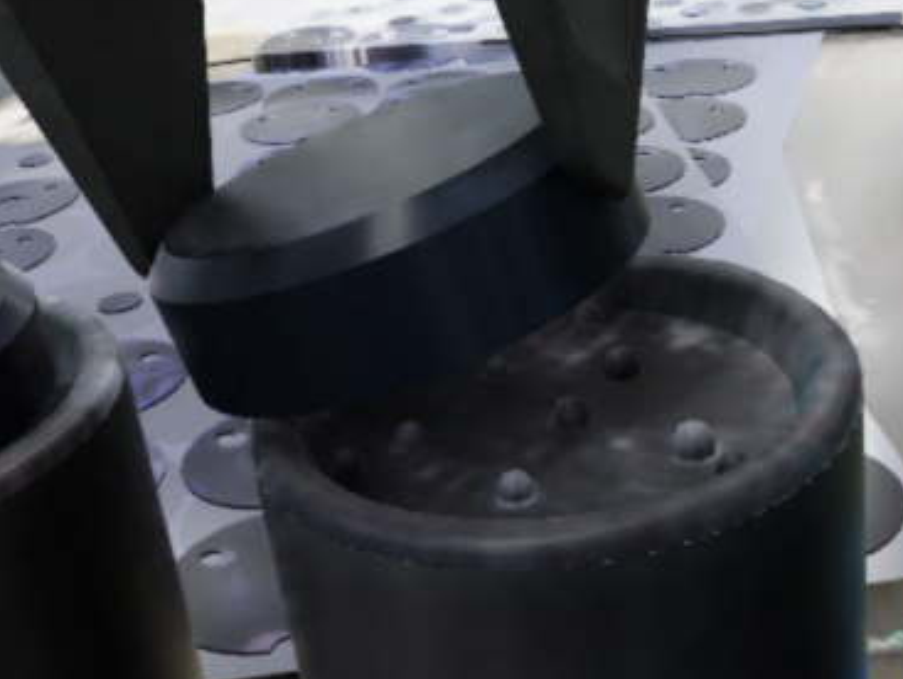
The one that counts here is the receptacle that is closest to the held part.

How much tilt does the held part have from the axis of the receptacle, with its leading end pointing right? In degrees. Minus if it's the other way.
13

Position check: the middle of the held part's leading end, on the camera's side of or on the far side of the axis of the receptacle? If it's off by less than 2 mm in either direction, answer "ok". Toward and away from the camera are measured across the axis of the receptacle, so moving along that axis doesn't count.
Far side

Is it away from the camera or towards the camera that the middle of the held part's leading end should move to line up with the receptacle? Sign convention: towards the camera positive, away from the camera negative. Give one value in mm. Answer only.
8.3

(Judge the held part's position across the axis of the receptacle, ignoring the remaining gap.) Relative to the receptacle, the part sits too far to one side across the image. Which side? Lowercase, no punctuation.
left

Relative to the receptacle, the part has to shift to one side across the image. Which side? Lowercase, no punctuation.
right

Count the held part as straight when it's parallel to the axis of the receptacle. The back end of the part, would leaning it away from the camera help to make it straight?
No

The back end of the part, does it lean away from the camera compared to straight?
Yes
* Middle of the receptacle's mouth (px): (547, 369)
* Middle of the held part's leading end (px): (420, 291)
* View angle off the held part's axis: 72°
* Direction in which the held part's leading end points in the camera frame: [0.36, 0.87, 0.33]
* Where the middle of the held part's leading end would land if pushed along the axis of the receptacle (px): (430, 354)
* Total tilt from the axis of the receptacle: 14°
